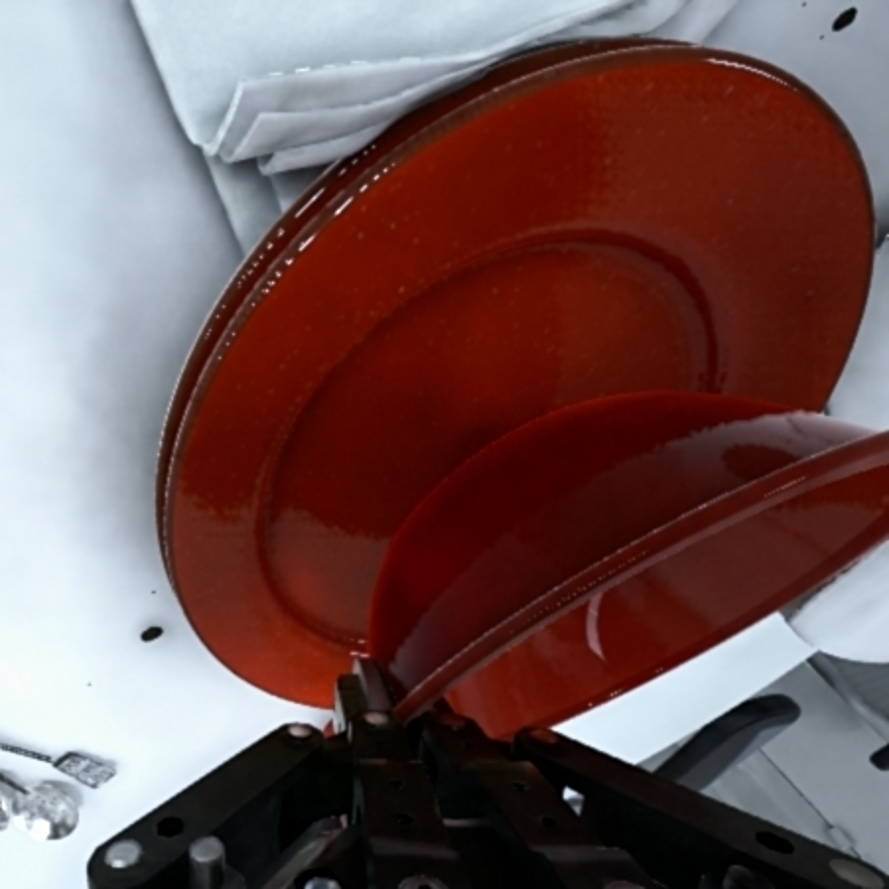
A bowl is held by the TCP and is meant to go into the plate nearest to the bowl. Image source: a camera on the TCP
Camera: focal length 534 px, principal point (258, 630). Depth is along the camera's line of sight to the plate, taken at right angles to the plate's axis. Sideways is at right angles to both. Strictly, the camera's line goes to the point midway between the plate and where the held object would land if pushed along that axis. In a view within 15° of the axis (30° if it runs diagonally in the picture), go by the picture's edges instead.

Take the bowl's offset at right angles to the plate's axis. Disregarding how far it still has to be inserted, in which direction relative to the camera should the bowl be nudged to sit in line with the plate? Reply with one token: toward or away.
away
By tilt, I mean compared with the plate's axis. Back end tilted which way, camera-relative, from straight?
Away from the camera.
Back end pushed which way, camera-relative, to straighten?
Toward the camera.
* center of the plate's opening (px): (496, 524)
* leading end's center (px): (504, 517)
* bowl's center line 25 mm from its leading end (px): (545, 570)
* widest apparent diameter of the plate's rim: 772 px
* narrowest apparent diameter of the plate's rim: 468 px
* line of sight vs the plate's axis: 49°
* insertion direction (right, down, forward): [-0.18, -0.73, 0.66]
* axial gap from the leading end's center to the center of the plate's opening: 14.8 mm
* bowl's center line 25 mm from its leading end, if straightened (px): (541, 562)
